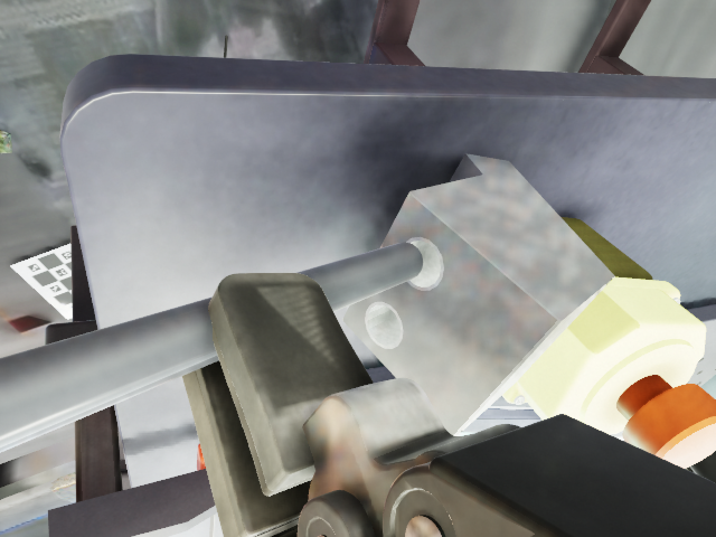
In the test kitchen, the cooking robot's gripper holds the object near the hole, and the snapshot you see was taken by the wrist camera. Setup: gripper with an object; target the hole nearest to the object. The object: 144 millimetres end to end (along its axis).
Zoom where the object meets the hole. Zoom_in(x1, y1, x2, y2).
zoom_in(270, 120, 470, 320)
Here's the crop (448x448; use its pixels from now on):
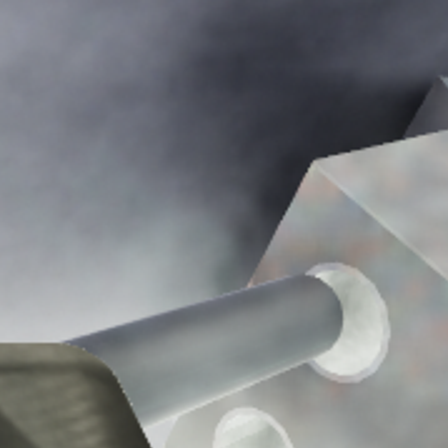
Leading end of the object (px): (312, 314)
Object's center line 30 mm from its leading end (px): (180, 362)
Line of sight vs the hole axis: 38.1°
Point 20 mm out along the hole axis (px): (243, 362)
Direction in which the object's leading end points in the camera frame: [0.56, -0.19, 0.80]
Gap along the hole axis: 5.0 mm
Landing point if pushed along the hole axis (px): (334, 305)
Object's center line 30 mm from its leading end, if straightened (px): (154, 376)
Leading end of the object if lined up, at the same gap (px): (316, 332)
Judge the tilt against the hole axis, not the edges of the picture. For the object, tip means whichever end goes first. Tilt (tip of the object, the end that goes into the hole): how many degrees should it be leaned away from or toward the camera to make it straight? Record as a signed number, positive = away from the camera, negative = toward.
-8.4°
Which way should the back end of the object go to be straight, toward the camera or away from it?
Away from the camera, by 8.4°.
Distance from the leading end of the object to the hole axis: 2.4 mm
